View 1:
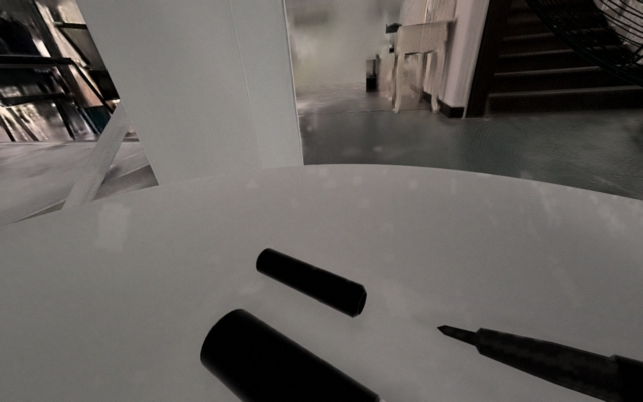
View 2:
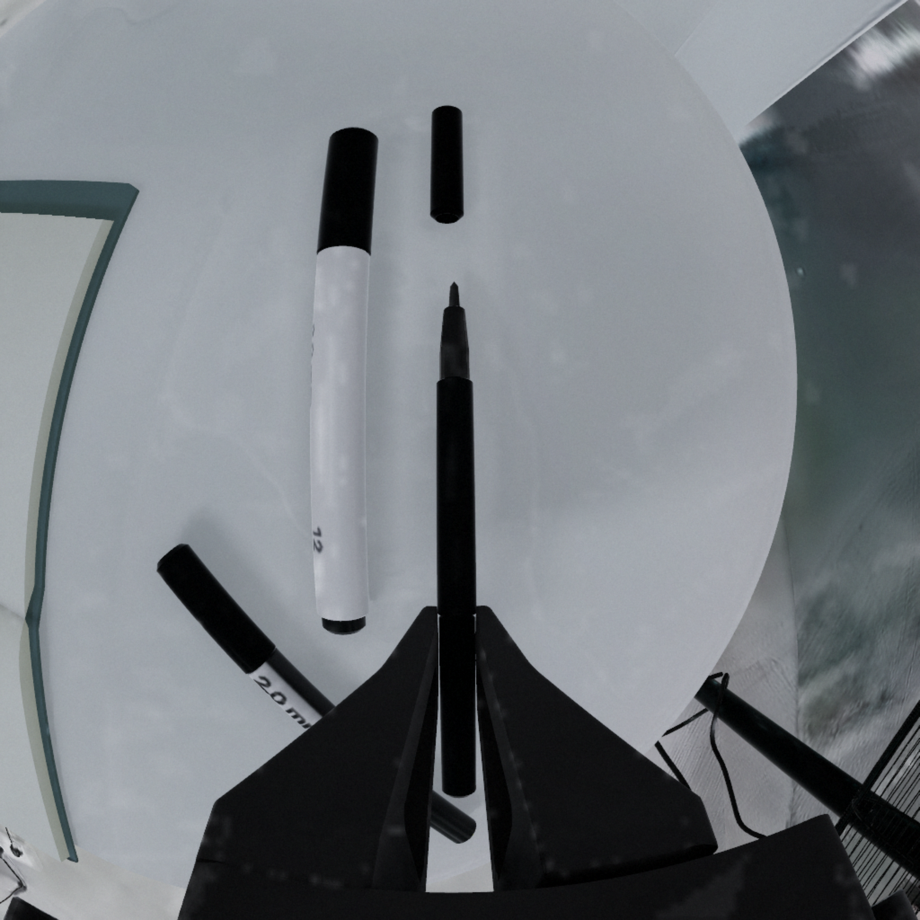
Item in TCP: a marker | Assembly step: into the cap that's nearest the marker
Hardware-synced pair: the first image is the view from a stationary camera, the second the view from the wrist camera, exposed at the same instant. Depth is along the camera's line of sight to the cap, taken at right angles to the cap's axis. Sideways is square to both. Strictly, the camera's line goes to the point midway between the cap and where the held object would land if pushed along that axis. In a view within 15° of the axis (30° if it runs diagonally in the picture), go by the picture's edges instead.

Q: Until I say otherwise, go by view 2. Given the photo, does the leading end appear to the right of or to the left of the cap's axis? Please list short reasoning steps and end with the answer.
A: Leading end at (454, 281), cap at (446, 218)
Gap along the axis ≈ 20.8 mm
Pushed straight in, it lands at (453, 217)
Its miss has a component of 6.8 px right
Scale that way ≈ 3.37 px/mm
Offset = 6.8 / 3.37 = 2.0 mm
=> right
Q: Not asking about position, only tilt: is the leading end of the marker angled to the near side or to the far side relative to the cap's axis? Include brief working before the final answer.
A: If it were straight, the marker would be seen about 71° from end-on
It's seen about 57° from end-on
Its tail end leans 71 - 57 = 14° to the near side, so its leading end points to the far side
=> far side
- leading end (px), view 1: (436, 327)
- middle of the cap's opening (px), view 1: (362, 303)
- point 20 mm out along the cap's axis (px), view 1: (431, 333)
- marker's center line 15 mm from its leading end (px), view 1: (506, 348)
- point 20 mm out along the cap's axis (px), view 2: (447, 279)
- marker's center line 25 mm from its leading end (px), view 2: (454, 359)
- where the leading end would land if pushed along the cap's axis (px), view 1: (364, 296)
